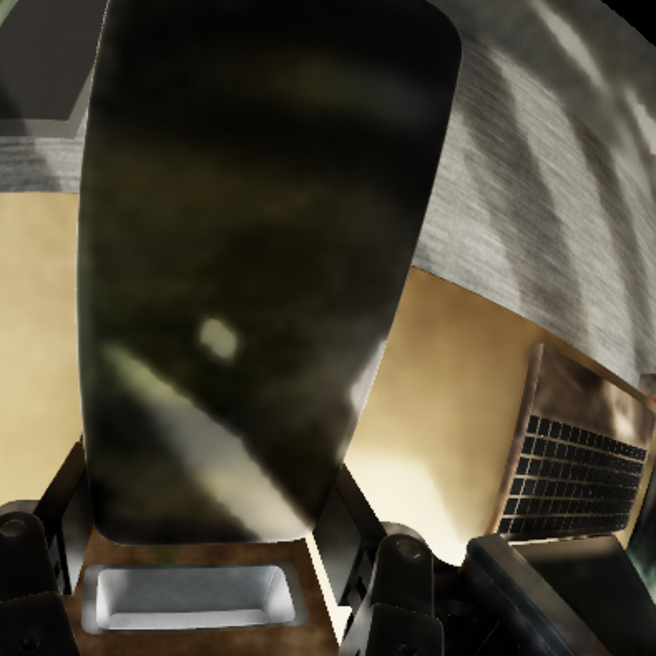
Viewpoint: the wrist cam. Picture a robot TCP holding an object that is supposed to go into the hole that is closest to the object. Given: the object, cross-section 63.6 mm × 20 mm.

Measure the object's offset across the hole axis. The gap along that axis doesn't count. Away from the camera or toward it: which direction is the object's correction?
Toward the camera.
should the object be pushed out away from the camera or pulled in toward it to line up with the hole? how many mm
pulled in toward the camera, 8.6 mm
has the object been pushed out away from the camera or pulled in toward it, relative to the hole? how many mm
pushed out away from the camera, 8.6 mm
